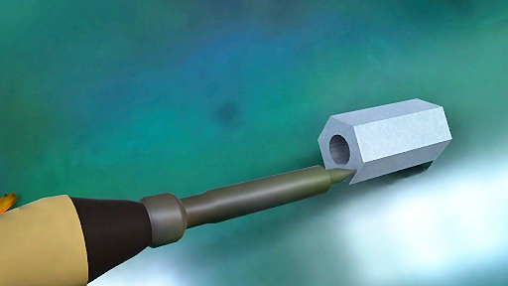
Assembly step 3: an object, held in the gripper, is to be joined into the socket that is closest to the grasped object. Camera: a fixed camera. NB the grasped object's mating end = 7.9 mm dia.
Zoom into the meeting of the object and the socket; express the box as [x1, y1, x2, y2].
[260, 110, 400, 250]
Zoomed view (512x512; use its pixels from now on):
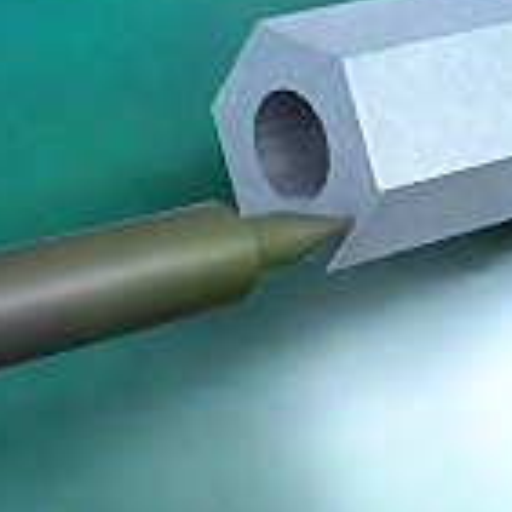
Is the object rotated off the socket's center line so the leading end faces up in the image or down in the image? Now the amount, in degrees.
1° down
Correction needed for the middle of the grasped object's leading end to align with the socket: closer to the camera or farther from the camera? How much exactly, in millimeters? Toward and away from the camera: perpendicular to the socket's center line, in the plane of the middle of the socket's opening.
5.0 mm farther
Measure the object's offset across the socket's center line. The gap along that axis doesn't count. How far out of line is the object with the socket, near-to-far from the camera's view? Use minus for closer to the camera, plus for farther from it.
-5.0 mm
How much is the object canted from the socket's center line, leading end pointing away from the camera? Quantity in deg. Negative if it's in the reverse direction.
+3
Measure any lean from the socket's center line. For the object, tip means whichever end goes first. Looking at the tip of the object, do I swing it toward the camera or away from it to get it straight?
Toward
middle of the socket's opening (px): (290, 146)
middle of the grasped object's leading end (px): (337, 224)
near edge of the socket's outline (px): (326, 135)
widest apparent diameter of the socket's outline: 116 px
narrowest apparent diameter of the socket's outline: 72 px
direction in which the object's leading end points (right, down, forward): [0.83, -0.15, 0.53]
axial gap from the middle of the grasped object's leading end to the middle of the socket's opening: 1.4 mm
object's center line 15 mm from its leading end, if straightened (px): (184, 266)
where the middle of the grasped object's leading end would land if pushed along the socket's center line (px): (351, 220)
